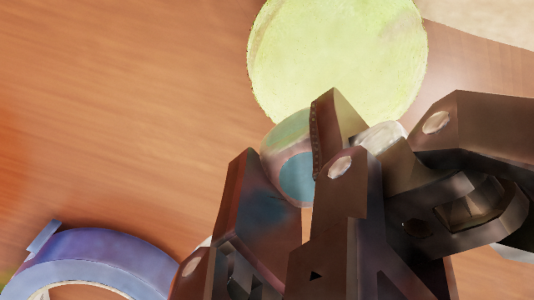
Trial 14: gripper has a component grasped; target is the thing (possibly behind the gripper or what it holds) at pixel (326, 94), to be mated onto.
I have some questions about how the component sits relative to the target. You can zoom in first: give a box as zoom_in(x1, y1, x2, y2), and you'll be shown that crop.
zoom_in(180, 0, 410, 230)
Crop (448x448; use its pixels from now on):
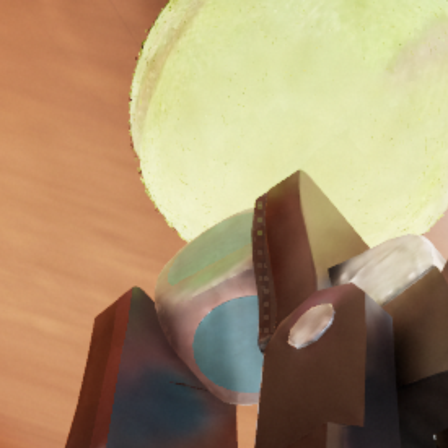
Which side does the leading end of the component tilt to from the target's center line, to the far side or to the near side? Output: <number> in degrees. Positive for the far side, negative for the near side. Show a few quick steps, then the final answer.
Leading end at (257, 268)
10 mm back along its center line: (255, 300)
If it were straight, that would be at (249, 305)
The difference has a component of 5.7 px to the near side
At about 6.41 px/mm, that's 5.7 / 6.41 = 0.9 mm
Its back end leans asin(0.9 / 10) = 5° that way, so its leading end points to the far side
Answer: 5
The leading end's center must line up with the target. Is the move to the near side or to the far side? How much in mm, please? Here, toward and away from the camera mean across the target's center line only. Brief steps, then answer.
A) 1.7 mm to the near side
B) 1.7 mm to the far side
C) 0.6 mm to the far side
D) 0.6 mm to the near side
Leading end at (257, 268), target at (286, 183)
Gap along the axis ≈ 31.6 mm
Pushed straight on, it lands at (279, 171)
Its miss has a component of 9.7 px to the near side
Scale that way ≈ 5.58 px/mm
Offset = 9.7 / 5.58 = 1.7 mm
Answer: B
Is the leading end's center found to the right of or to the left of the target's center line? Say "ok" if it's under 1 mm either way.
Left
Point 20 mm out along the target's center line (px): (274, 241)
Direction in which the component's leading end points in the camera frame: [0.10, -0.45, 0.89]
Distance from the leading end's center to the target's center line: 2.3 mm
